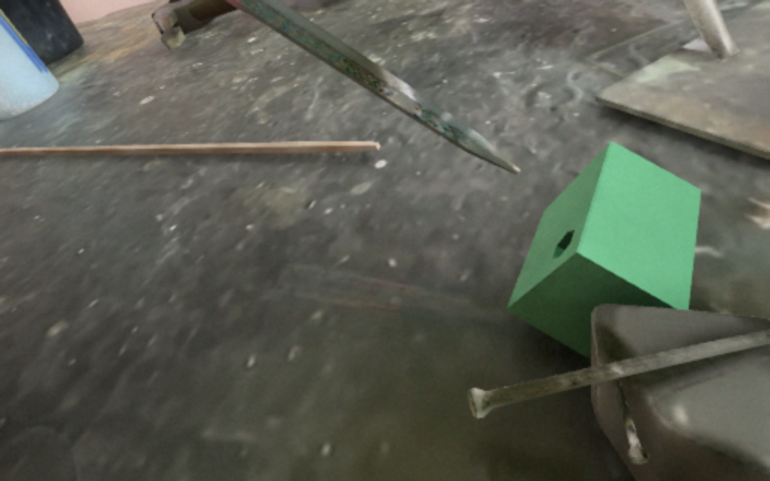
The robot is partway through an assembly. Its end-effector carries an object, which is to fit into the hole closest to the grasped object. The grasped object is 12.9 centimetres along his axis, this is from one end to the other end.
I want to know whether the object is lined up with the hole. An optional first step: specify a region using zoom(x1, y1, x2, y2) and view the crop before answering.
zoom(360, 100, 610, 350)
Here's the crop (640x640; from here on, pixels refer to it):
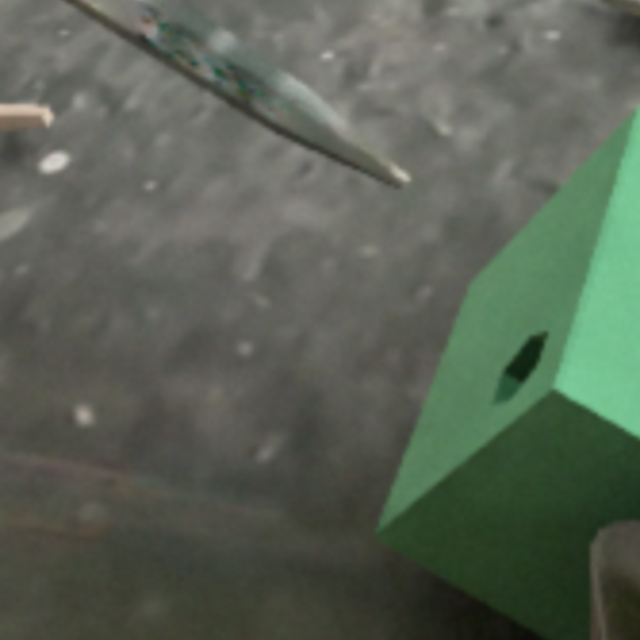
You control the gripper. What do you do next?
Swing the object's tail end 4° down in the image and 5° toward the camera, pivoting on its leading end. Shift the object 8.8 mm down in the image and 3.3 mm toward the camera. Then slide it straight in.
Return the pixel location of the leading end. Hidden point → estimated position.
[405, 184]
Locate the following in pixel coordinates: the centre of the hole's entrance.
[519, 368]
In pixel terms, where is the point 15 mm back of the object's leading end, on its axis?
[263, 91]
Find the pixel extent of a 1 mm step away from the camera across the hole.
3.3
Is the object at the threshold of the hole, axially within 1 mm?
no
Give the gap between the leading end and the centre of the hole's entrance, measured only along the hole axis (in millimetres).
16.2
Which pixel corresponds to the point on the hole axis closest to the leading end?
[354, 274]
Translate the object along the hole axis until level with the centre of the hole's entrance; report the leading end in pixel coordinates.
[568, 276]
